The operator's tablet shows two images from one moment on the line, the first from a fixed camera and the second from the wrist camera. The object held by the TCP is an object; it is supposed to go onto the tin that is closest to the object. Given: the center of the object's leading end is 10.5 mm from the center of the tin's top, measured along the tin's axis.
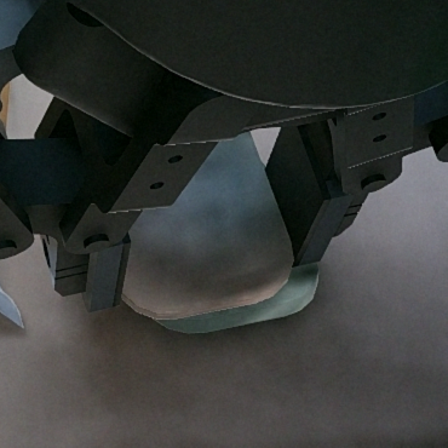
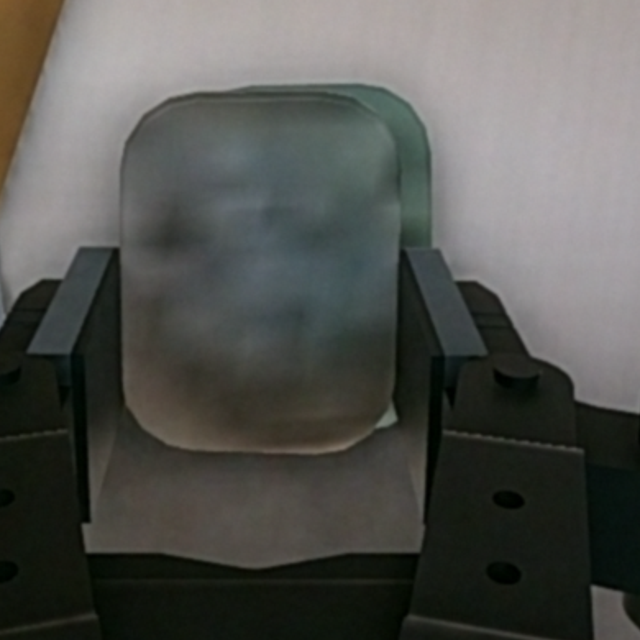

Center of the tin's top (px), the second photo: (306, 253)
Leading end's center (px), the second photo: (258, 271)
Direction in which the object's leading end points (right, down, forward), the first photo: [-0.02, 0.48, 0.87]
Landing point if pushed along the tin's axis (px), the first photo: (181, 240)
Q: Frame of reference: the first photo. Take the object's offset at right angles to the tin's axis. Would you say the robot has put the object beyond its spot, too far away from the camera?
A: No
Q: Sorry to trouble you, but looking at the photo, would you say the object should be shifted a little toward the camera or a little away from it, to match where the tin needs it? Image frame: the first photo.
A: away
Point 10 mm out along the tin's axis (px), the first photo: (209, 193)
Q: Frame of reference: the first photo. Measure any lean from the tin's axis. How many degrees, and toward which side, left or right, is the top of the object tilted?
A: 5 degrees, right
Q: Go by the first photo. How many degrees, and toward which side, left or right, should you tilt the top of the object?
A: 5 degrees, left
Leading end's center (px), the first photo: (181, 206)
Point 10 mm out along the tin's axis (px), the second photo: (309, 252)
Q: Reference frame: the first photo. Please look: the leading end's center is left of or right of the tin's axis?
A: Left
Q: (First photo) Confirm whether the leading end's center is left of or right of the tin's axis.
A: Left
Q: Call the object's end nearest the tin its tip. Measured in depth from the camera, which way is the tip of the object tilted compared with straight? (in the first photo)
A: Away from the camera
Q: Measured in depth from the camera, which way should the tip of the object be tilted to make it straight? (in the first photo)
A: Toward the camera
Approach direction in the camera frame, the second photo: [-0.02, 0.13, 0.99]
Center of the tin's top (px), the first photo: (208, 225)
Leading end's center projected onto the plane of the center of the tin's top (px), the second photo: (258, 270)
